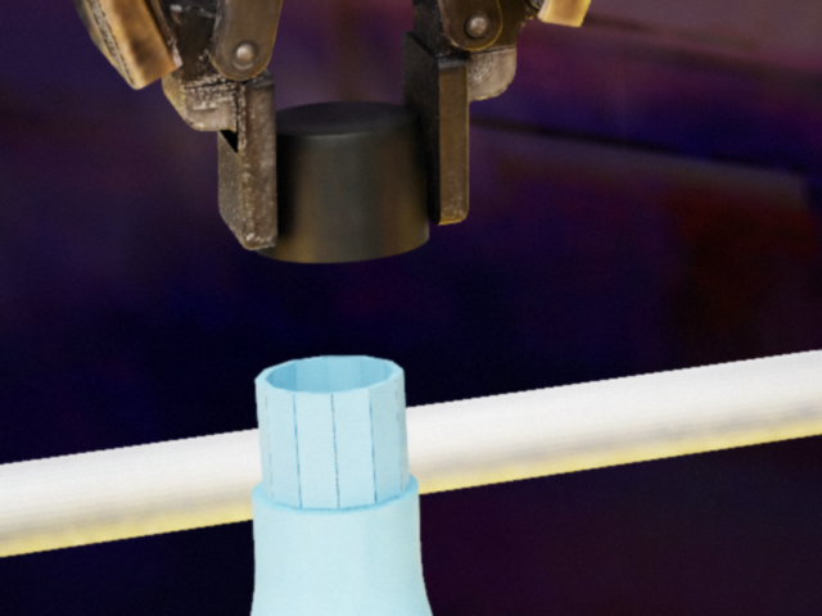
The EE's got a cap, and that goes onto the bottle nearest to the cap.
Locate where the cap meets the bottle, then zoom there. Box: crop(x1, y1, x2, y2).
crop(90, 0, 550, 460)
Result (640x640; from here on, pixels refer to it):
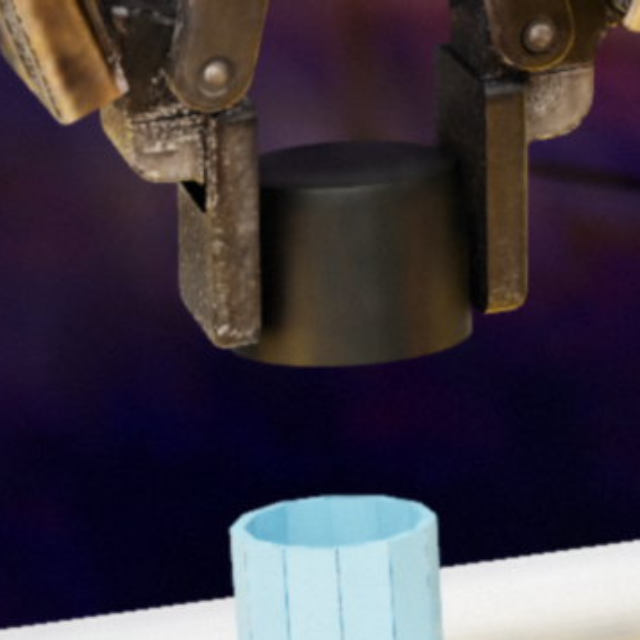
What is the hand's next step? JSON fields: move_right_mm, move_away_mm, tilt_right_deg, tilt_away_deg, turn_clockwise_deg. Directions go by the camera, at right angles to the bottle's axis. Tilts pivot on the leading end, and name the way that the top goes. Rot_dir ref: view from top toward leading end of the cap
{"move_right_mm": -4.4, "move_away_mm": -0.9, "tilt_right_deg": 1, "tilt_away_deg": 0, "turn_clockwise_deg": 0}
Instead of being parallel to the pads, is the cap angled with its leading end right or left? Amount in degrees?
0 deg
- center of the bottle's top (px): (333, 521)
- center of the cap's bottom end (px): (350, 337)
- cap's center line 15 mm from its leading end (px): (343, 242)
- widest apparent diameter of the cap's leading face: 243 px
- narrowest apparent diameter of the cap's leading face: 55 px
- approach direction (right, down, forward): [0.05, 0.97, 0.24]
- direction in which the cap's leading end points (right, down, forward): [0.06, 0.97, 0.25]
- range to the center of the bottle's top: 61.0 cm
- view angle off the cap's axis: 77 deg
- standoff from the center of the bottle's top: 28.8 mm
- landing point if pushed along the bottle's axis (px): (361, 518)
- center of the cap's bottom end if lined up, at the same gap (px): (321, 340)
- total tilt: 1 deg
